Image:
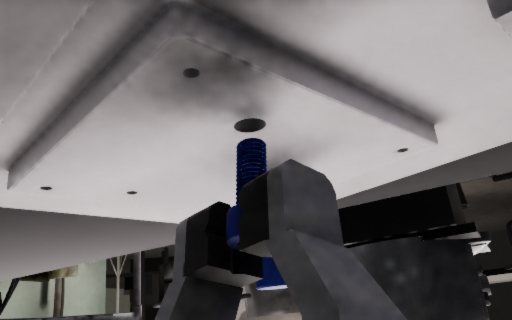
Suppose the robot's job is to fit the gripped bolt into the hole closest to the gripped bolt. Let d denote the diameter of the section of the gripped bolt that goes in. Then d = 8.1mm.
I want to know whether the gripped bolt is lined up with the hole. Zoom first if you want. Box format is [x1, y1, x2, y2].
[200, 70, 310, 180]
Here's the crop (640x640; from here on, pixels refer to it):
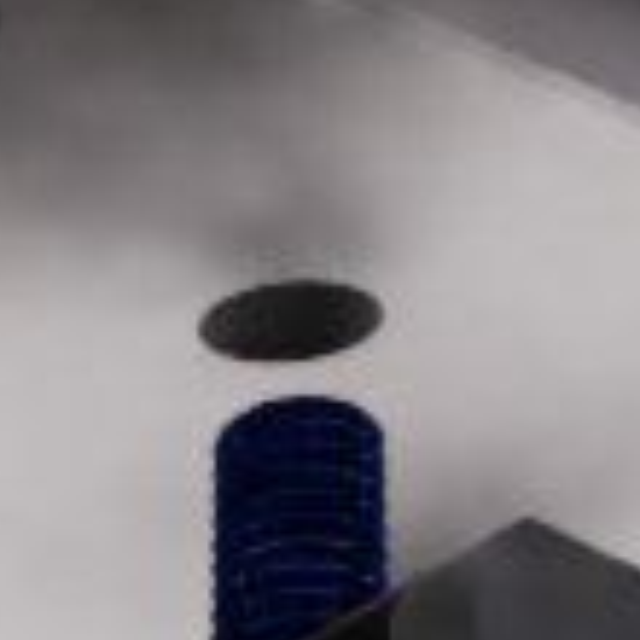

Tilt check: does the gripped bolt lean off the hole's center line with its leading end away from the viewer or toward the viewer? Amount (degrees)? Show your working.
If it were straight, the gripped bolt would be seen about 67° from end-on
It's seen about 56° from end-on
Its back end leans 67 - 56 = 11° toward the viewer, so its leading end points away from the viewer
So: away, 11 degrees

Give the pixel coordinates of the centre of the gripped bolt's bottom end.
(298, 438)

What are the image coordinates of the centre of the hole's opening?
(291, 325)

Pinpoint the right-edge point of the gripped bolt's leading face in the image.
(385, 435)

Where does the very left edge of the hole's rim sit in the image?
(199, 334)

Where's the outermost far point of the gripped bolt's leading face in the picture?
(302, 484)

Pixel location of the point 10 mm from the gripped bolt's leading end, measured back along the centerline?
(300, 623)

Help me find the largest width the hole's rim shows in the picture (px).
183 px

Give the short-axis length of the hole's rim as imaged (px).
78 px

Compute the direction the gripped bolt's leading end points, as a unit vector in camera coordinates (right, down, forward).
[-0.01, -0.85, 0.52]

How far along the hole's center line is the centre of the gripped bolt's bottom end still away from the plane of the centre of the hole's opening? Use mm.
6.7 mm

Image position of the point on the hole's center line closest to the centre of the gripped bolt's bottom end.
(304, 452)

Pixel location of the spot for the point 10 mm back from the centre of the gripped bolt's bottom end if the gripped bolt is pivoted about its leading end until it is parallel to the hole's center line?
(319, 638)

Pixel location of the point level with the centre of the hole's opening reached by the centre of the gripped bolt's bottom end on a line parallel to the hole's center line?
(285, 309)
